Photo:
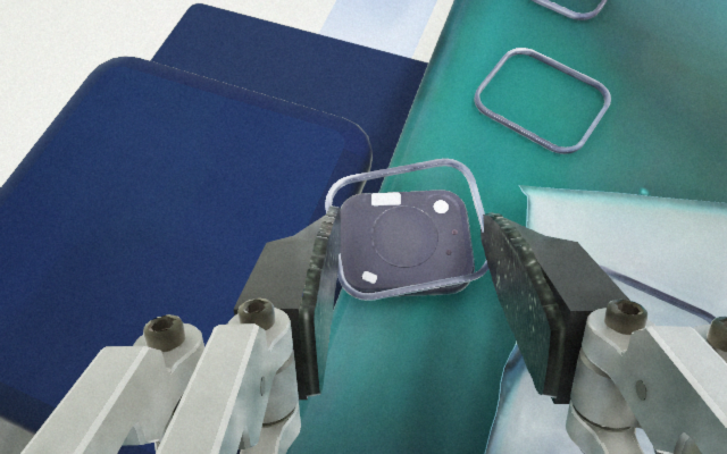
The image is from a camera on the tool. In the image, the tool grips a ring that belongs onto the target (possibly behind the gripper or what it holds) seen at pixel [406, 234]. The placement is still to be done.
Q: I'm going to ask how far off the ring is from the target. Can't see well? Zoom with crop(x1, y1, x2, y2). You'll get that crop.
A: crop(240, 130, 530, 420)
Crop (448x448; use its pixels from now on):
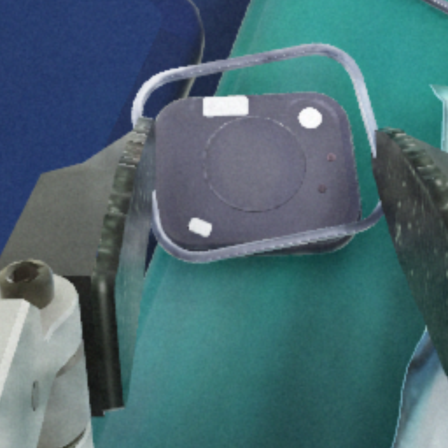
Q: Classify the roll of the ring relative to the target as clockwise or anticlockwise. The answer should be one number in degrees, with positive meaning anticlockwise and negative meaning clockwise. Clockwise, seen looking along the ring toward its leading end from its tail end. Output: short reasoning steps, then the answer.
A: Across its leading end, its midline runs from x=141, y=173 to x=374, y=128
Matched to the target, that would run from x=140, y=151 to x=378, y=149
So it's rolled about 11° anticlockwise
Answer: +11
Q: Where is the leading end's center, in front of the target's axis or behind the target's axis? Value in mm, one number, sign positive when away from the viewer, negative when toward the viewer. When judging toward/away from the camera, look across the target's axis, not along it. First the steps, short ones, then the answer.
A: Leading end at x=258, y=150, target at x=257, y=161
Gap along the axis ≈ 12.1 mm
Pushed straight on, it lands at x=255, y=175
Its miss has a component of 14.3 px toward the viewer
Scale that way ≈ 4.66 px/mm
Offset = 14.3 / 4.66 = 3.1 mm
Answer: -3.1
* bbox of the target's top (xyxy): [162, 93, 357, 235]
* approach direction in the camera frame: [0.04, 0.41, 0.91]
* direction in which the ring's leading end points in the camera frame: [0.03, 0.30, 0.95]
